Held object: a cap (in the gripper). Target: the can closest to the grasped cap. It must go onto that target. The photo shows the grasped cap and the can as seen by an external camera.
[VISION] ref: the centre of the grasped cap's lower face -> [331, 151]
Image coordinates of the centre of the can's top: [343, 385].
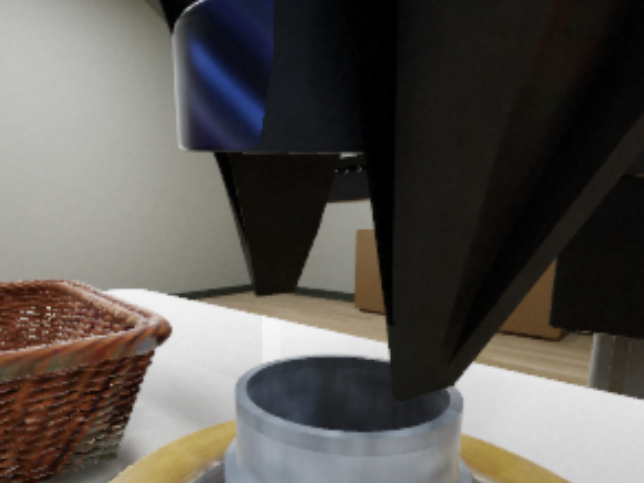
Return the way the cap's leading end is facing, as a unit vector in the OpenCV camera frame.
[0.00, 0.93, 0.36]

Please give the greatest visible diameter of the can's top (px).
228 px

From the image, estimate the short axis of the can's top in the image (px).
84 px

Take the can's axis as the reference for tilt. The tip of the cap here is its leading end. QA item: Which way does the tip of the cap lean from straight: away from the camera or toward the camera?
The tip leans 10° away from the camera.

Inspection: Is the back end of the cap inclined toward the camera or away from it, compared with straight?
The back end is inclined 10° toward the camera.

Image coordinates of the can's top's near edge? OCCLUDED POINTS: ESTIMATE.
[345, 439]

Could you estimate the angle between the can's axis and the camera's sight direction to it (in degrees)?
69°

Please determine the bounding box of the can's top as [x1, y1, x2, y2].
[235, 353, 463, 438]

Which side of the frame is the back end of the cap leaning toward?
Right

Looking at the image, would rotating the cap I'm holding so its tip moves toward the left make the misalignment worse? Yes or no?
Yes

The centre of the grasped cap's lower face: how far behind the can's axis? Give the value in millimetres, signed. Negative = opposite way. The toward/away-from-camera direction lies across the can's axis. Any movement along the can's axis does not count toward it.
-0.8

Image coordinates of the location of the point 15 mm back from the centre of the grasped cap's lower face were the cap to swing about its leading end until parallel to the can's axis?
[332, 52]

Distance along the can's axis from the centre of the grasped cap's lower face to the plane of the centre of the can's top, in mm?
40.8 mm

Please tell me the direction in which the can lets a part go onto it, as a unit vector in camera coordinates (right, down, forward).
[0.01, 0.98, 0.18]

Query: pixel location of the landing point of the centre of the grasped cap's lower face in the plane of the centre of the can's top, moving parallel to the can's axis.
[327, 386]
